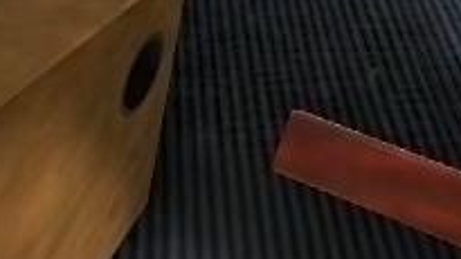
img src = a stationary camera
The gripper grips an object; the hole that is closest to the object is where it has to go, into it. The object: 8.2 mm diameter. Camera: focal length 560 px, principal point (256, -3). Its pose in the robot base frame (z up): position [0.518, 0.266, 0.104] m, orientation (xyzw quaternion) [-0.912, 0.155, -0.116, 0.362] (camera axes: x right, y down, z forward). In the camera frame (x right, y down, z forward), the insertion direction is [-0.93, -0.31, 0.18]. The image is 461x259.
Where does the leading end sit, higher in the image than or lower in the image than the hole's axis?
Lower
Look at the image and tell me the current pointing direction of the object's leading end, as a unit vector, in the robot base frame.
[-0.74, 0.68, 0.00]
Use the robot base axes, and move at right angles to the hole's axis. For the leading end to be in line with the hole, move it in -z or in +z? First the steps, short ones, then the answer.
Move down in the image ≈ -1.4 mm, along [-0.57, -0.63, -0.53]
Move away from the camera ≈ 1.8 mm, along [0.35, 0.39, -0.85]
z: -1.4 × -0.53 + 1.8 × -0.85 = -0.8 mm
Answer: -z
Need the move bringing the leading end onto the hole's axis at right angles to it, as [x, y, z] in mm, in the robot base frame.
[1.5, 1.6, -0.8]
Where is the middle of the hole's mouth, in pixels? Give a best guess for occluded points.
(143, 74)
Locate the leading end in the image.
(283, 138)
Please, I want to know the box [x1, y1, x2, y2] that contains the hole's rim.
[124, 38, 161, 110]
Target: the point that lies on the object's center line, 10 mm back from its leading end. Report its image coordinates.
(357, 167)
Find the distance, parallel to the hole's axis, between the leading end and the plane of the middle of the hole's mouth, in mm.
21.2 mm
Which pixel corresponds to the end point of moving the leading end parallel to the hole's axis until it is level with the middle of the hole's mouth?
(135, 82)
